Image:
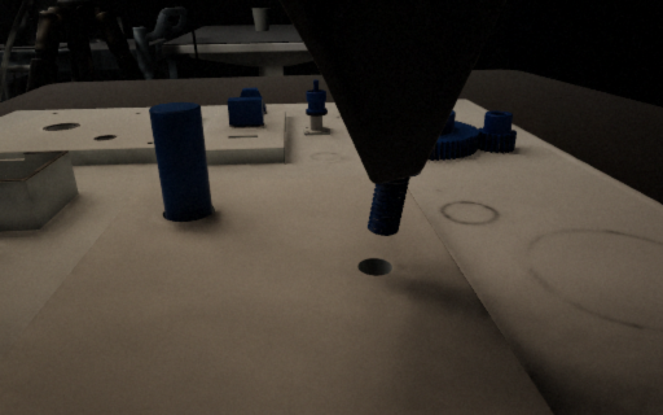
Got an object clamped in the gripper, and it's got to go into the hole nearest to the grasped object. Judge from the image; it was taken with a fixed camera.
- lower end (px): (382, 228)
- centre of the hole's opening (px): (375, 266)
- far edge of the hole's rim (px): (375, 258)
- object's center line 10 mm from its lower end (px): (389, 193)
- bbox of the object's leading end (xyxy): [367, 221, 398, 236]
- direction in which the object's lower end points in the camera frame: [-0.13, 0.89, 0.44]
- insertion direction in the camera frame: [0.01, 0.92, 0.39]
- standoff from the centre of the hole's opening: 12.5 mm
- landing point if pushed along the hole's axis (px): (381, 270)
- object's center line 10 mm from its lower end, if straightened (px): (384, 192)

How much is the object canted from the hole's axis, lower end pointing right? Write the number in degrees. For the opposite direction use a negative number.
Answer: -8

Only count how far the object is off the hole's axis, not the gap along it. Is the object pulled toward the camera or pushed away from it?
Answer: pulled

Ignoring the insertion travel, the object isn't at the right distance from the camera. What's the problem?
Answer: It's too close to the camera.
